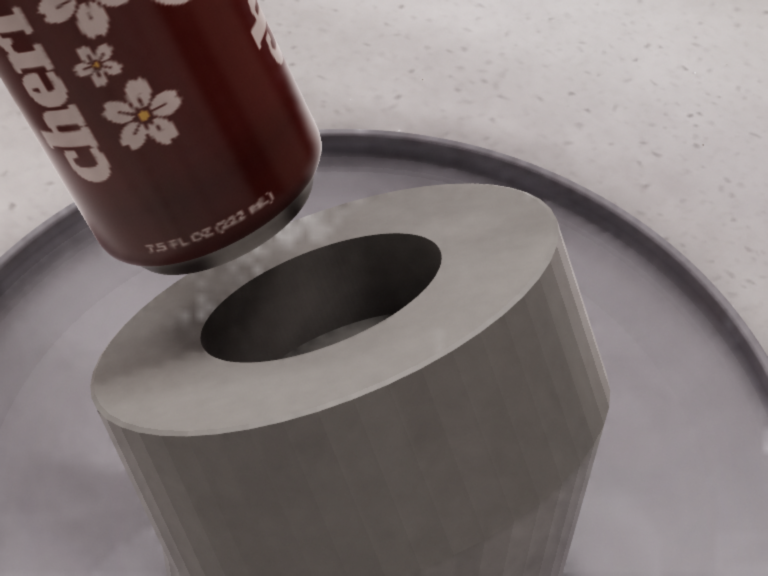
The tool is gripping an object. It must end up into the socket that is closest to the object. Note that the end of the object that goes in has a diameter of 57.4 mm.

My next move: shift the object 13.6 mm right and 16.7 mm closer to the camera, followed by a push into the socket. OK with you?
No. Swing the object's back end 5° right and 9° farther from the camera, pivoting on its leading end. Then make that move, and slide it straight in.
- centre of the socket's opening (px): (320, 294)
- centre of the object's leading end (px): (224, 214)
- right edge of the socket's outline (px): (438, 246)
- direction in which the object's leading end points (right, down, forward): [0.37, 0.76, 0.53]
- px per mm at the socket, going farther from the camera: 1.6
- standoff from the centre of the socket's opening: 21.3 mm
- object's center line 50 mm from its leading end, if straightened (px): (143, 16)
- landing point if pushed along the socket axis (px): (256, 292)
